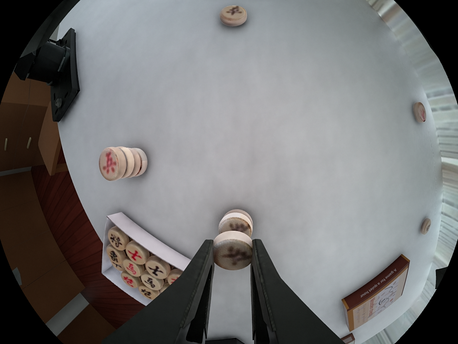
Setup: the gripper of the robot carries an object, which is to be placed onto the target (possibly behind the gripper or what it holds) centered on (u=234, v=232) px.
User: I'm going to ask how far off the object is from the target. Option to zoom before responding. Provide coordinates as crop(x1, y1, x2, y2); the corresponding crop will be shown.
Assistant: crop(190, 190, 290, 290)
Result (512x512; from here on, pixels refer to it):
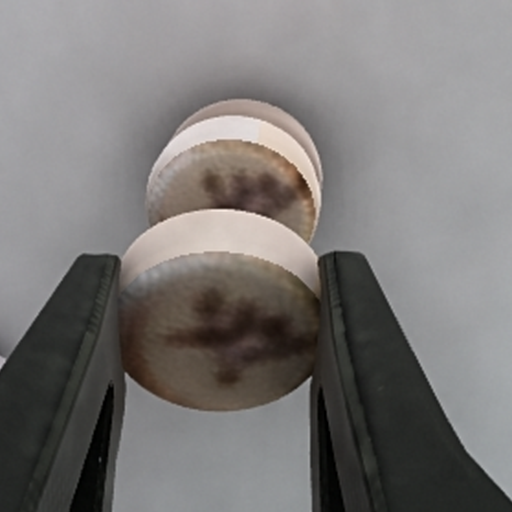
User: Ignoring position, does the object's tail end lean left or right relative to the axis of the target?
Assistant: Right
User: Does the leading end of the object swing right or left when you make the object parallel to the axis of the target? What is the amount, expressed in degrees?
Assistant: Right, 3.6°
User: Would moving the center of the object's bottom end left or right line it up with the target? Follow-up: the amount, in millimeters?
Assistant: Left, 0.1 mm
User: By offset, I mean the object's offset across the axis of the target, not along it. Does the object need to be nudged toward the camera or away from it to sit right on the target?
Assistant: Away from it
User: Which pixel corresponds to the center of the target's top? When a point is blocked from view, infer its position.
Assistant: x=230, y=216
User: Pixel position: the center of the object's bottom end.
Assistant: x=220, y=290
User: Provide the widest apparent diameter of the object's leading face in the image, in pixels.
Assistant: 210 px
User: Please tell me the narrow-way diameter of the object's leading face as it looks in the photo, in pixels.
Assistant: 162 px
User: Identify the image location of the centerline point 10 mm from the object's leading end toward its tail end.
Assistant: x=218, y=341
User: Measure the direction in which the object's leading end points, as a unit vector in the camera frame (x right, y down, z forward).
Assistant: [0.05, -0.20, 0.98]
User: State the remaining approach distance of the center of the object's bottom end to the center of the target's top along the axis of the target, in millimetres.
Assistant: 22.7 mm
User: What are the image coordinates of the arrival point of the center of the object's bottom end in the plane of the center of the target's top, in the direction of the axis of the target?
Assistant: x=233, y=207
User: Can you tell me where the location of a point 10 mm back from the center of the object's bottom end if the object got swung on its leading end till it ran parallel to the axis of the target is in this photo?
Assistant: x=213, y=336
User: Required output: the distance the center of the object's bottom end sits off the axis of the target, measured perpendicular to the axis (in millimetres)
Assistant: 1.7 mm
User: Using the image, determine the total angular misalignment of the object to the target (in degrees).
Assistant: 4.9°
